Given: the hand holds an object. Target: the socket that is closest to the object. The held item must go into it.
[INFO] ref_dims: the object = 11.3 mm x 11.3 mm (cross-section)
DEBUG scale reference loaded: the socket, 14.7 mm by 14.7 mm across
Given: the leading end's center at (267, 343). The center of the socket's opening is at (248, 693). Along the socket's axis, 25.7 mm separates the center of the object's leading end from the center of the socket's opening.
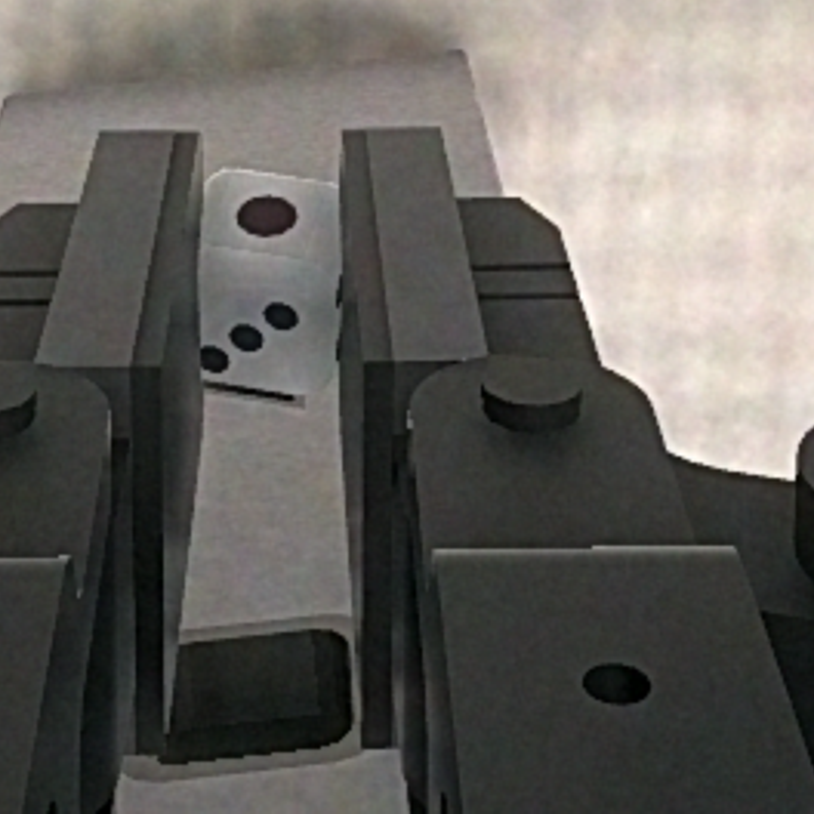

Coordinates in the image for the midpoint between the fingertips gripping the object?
(269, 310)

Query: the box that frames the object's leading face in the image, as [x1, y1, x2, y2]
[170, 277, 360, 413]

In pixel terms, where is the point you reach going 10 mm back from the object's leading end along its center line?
(266, 230)

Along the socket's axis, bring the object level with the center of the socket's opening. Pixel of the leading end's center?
(302, 688)

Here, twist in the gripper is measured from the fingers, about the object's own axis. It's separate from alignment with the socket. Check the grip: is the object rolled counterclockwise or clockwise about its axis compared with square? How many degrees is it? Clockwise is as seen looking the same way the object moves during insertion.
Clockwise, 14°

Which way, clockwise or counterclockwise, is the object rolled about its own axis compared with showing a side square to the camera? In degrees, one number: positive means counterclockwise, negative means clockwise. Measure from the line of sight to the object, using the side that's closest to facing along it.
-15

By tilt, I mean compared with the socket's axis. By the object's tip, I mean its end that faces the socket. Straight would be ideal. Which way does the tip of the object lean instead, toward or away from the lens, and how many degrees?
Away from the lens, 20°

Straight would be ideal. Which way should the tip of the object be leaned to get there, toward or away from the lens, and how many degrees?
Toward the lens, 20°

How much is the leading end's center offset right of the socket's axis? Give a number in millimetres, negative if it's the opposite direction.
4

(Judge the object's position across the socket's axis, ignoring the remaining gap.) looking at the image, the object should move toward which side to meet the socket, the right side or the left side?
the left side

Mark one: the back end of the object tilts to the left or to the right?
right

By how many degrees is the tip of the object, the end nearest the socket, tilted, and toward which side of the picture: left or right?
4° to the left

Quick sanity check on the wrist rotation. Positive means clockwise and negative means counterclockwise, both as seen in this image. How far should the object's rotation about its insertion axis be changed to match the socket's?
-15°

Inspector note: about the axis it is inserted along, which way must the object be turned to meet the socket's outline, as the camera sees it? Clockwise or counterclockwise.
counterclockwise

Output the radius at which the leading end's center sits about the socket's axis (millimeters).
4 mm
